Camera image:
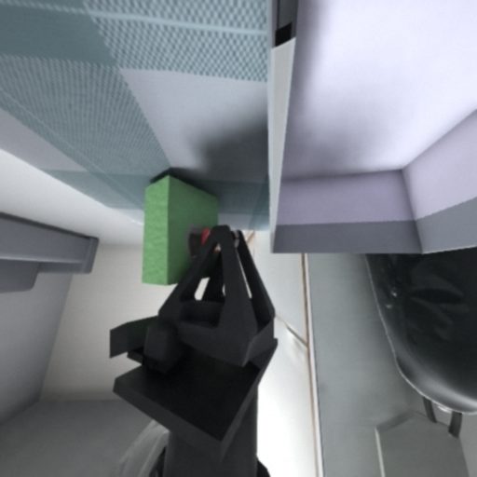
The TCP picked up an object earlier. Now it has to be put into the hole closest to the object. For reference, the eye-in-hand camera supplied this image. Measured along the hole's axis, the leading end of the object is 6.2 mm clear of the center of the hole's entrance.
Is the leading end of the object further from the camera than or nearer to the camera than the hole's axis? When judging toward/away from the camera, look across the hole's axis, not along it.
Further
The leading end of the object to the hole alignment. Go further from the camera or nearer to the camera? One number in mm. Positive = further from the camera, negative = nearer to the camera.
-6
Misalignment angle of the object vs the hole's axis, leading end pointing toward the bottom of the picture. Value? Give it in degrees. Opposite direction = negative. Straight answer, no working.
0
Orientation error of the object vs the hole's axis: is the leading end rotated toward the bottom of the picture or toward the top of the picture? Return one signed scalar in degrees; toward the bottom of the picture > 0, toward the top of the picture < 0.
0
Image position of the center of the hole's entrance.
(199, 242)
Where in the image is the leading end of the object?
(209, 241)
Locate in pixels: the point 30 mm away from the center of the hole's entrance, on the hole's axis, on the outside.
(225, 239)
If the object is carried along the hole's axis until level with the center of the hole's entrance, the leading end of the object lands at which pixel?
(204, 242)
